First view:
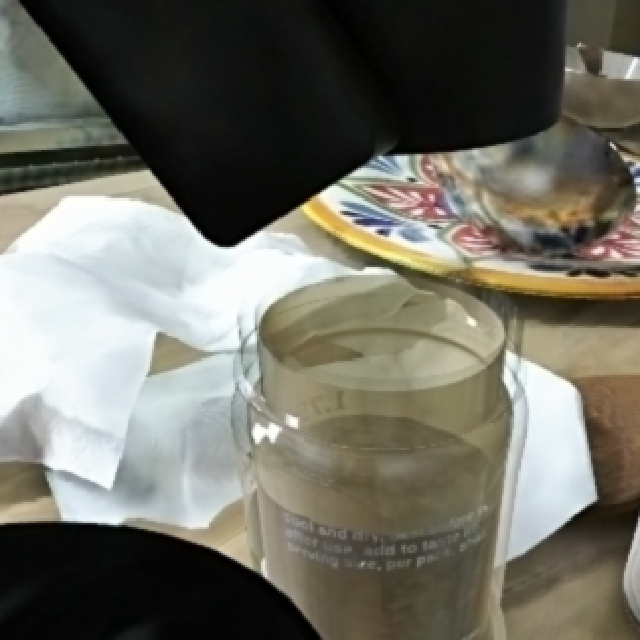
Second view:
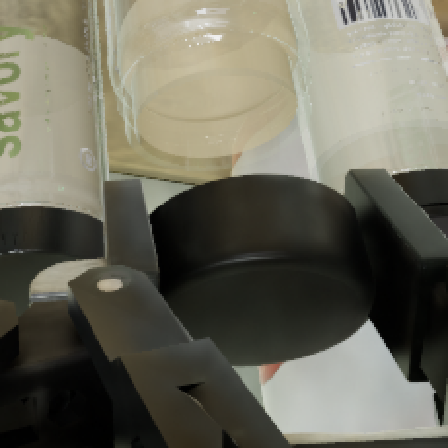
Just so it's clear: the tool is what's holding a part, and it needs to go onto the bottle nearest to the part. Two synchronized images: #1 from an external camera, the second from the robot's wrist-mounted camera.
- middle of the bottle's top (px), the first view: (387, 312)
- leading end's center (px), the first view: (389, 109)
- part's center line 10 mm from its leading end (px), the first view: (380, 13)
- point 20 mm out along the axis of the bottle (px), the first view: (388, 163)
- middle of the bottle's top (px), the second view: (217, 124)
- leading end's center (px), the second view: (245, 237)
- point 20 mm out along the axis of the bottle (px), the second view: (231, 212)
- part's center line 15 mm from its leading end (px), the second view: (256, 311)
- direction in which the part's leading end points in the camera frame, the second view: [-0.03, -0.78, 0.62]
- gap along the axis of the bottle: 25.7 mm
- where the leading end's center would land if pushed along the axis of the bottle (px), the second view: (226, 122)
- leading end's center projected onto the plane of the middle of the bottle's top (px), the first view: (387, 305)

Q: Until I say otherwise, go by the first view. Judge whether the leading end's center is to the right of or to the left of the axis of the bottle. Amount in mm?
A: 0.0 mm

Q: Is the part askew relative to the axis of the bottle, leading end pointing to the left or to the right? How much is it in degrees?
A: right, 6°

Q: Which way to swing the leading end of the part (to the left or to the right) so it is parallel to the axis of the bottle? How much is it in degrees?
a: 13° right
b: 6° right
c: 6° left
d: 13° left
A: c

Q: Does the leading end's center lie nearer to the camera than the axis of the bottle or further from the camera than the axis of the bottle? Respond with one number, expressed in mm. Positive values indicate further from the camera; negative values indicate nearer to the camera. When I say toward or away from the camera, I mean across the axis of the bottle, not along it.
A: 1.9

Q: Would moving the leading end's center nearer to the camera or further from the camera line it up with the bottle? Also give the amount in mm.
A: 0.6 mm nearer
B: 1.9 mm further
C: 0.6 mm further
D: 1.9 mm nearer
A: D
